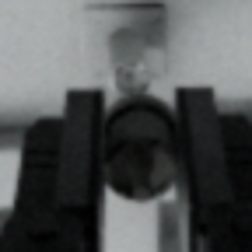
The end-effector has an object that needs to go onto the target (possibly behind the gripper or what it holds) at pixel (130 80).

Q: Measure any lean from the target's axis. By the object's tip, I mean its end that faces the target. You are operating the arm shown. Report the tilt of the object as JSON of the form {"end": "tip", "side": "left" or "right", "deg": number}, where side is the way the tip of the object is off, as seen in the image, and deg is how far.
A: {"end": "tip", "side": "right", "deg": 4.0}

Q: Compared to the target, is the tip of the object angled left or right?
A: Right.

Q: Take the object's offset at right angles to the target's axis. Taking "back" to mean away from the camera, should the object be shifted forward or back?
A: forward

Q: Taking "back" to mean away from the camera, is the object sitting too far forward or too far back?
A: too far back

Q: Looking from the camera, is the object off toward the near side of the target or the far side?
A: Far side
